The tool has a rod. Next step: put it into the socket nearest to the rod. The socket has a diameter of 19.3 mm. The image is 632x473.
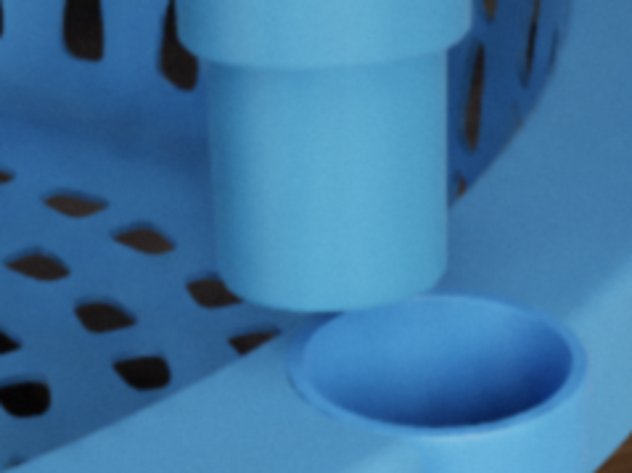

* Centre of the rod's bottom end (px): (332, 274)
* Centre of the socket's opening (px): (436, 358)
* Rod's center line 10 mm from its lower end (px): (328, 144)
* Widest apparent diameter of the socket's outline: 263 px
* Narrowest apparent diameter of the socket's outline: 129 px
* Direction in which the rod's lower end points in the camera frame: [0.04, 0.88, 0.48]
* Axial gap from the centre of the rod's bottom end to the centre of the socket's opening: 3 mm
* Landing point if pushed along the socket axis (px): (333, 314)
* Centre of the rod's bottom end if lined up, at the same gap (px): (437, 318)
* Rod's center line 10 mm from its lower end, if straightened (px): (331, 151)
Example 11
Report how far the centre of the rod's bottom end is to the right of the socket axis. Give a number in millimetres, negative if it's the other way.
-8
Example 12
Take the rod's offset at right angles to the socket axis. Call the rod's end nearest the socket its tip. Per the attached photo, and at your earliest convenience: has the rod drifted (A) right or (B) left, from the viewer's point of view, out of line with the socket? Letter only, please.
B
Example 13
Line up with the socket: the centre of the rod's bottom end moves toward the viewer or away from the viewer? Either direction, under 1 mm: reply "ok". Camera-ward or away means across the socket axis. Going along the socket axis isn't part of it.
Toward
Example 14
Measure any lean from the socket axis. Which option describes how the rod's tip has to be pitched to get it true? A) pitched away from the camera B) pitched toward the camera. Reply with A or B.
A
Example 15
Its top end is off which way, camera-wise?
Away from the camera.
